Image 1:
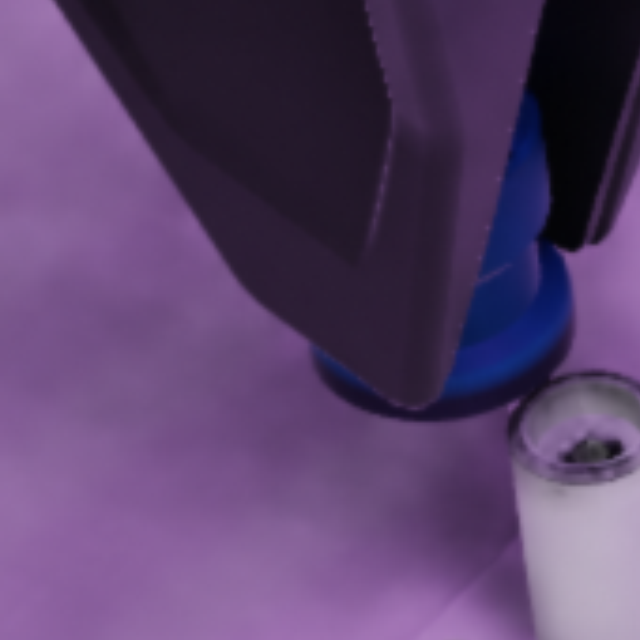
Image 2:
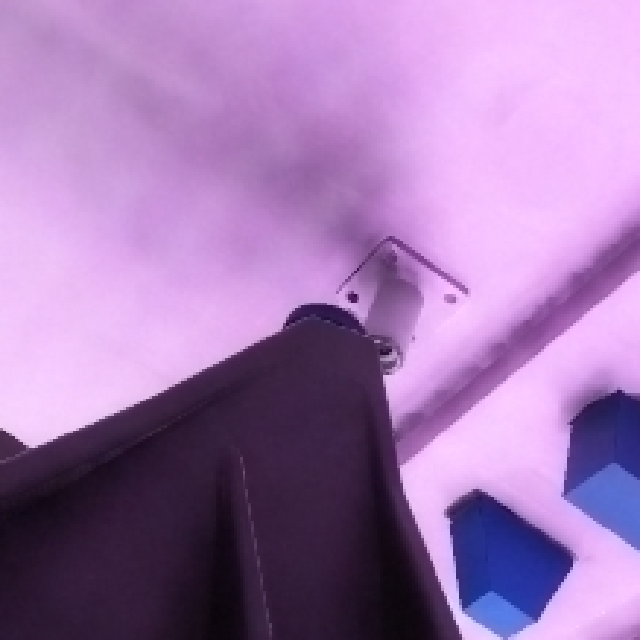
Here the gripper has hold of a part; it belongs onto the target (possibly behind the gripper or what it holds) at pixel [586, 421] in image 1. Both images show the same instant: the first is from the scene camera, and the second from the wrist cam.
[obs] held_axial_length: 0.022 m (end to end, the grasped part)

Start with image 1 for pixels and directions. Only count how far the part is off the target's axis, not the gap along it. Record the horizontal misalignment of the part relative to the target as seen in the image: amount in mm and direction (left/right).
6.8 mm left

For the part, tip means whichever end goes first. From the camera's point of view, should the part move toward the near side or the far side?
Toward the near side.

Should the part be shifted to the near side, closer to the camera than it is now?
Yes
